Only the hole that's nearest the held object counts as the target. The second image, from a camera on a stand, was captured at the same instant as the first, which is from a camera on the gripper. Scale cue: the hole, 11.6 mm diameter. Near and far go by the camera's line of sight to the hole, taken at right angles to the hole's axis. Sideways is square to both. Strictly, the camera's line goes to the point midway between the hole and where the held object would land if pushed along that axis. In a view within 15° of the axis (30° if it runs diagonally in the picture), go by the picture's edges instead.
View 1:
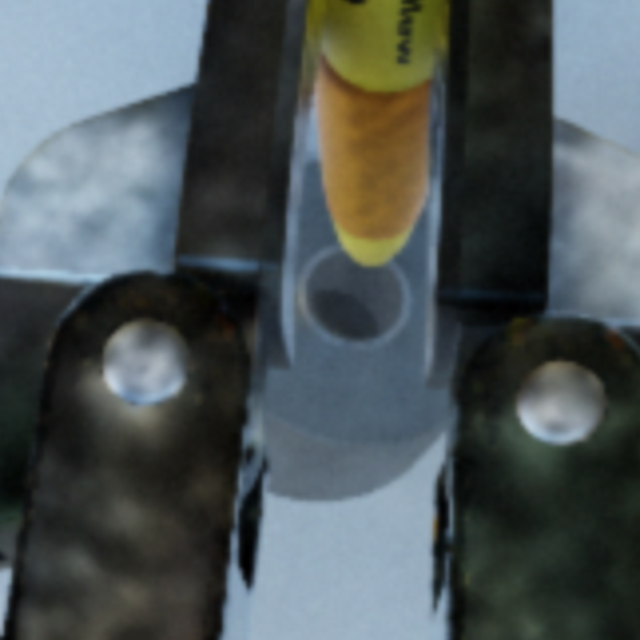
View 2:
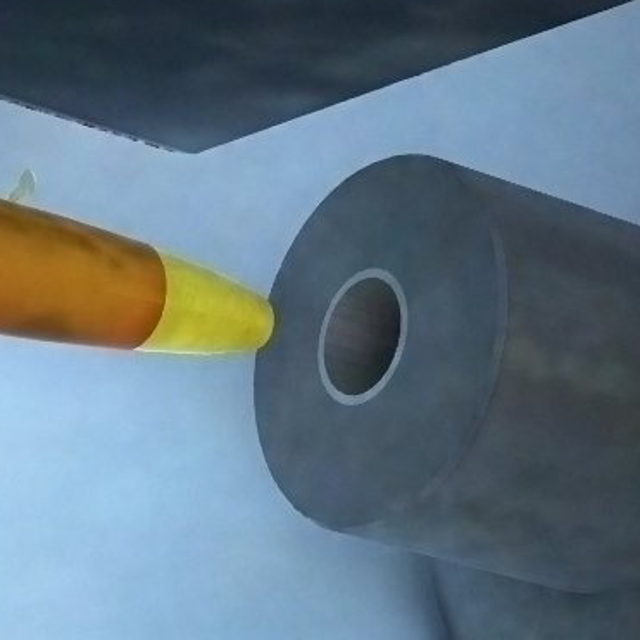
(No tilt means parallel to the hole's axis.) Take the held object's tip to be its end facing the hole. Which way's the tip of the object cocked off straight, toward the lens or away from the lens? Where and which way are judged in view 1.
Away
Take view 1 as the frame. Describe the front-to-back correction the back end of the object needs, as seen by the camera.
Leaning away from the camera
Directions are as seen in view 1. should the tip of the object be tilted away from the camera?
no
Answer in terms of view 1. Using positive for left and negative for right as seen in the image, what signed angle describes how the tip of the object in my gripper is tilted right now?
-8.7°
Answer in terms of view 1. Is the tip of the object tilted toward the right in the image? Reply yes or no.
yes
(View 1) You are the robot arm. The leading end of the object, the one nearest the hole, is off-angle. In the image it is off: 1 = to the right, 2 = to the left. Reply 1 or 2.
1
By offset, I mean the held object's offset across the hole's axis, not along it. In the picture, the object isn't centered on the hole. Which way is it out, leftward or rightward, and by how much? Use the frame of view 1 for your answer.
Leftward, 1 mm
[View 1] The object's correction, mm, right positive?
1 mm
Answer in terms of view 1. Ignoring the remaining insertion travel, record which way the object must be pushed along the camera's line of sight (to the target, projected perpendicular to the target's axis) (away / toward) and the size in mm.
Toward, 1 mm
